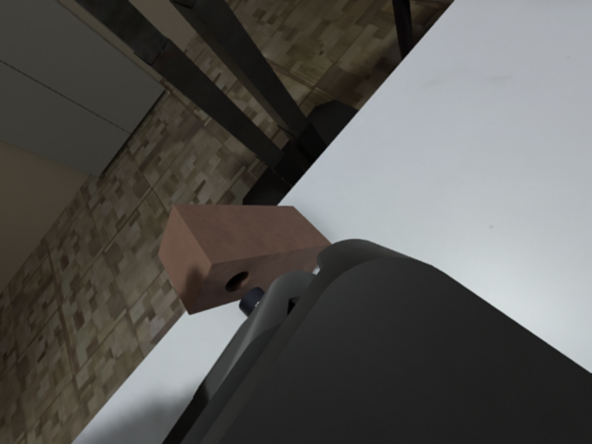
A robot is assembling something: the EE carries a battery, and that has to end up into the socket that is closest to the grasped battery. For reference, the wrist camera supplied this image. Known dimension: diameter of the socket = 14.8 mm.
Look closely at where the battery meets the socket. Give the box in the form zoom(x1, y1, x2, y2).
zoom(200, 230, 300, 330)
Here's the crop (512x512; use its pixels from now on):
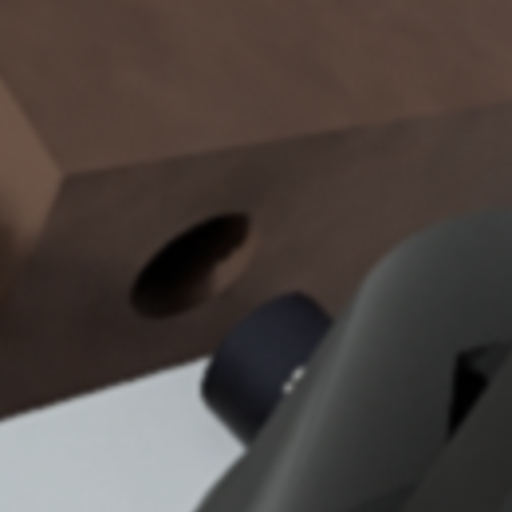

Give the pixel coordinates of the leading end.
(255, 346)

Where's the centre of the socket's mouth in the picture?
(197, 266)

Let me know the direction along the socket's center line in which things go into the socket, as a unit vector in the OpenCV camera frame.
[-0.61, -0.61, 0.51]

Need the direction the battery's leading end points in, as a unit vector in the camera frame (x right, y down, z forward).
[-0.71, -0.51, 0.48]

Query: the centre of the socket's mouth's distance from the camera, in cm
14.6 cm

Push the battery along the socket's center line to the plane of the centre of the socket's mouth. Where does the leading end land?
(200, 266)

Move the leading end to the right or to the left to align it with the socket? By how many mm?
left, 0.3 mm

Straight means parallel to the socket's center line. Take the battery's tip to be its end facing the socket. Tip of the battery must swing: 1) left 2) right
2

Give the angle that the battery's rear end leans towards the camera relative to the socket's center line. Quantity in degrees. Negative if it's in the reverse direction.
2
